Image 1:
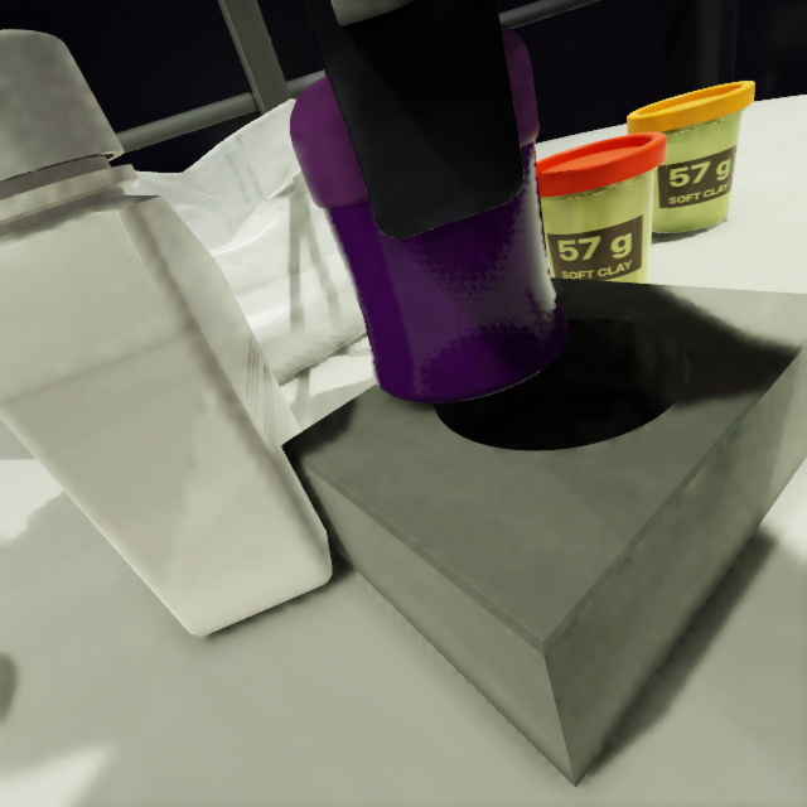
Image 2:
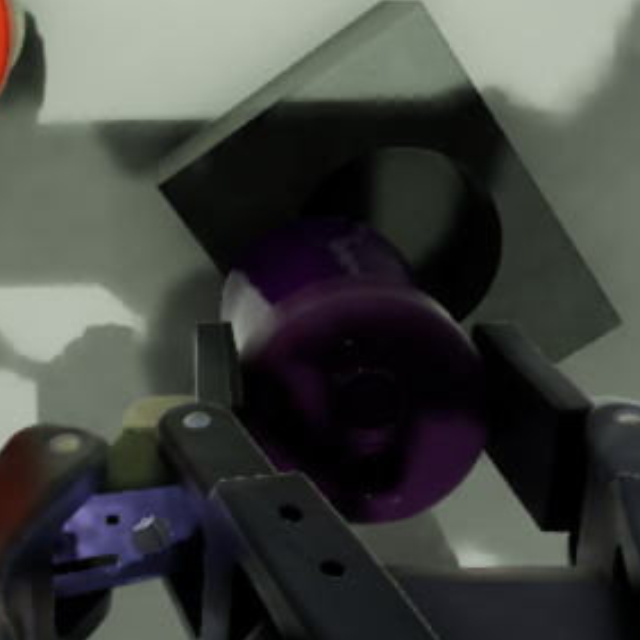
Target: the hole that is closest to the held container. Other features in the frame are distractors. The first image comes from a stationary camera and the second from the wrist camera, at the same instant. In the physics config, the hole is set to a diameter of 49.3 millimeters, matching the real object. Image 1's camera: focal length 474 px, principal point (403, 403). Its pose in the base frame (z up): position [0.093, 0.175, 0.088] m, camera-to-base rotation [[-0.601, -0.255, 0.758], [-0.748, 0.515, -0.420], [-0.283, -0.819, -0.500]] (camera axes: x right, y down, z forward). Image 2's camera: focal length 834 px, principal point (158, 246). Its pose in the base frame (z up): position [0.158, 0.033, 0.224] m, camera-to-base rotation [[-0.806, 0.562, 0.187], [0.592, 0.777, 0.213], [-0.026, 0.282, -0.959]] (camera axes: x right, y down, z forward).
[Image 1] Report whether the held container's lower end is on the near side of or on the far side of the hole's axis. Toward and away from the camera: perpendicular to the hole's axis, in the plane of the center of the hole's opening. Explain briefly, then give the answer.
Image 1: leading end at (467, 350), hole at (549, 372)
Image 2: leading end at (318, 309), hole at (395, 250)
Let g be the gap along the axis, d the offset away from image 1's camera, and s the offset to the right in image 1
s ≈ -16.4 mm
In image 1 it looks 8.4 mm out along the axis: 0.86 g + 0.51 d + 0.05 s = 8.4
In image 2 it looks -0.5 mm out along the axis: 0.37 g - 0.71 d - 0.6 s = -0.5
Solving: g = 1.6 mm, d = 15.4 mm
Answer: far side
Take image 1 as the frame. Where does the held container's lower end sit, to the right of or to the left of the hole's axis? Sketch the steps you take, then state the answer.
Leading end at (467, 350), hole at (549, 372)
Gap along the axis ≈ 1.5 mm
Pushed straight in, it lands at (468, 355)
Its miss has a component of 75.5 px left
Scale that way ≈ 4.61 px/mm
Offset = 75.5 / 4.61 = 16.4 mm
Answer: left
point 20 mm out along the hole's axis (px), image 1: (535, 280)
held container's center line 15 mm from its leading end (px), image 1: (452, 291)
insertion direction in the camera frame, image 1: [0.28, 0.82, 0.50]
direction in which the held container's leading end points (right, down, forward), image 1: [0.28, 0.82, 0.50]
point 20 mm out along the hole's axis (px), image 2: (418, 277)
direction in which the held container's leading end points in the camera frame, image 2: [0.03, -0.28, 0.96]
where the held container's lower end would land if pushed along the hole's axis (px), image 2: (317, 306)
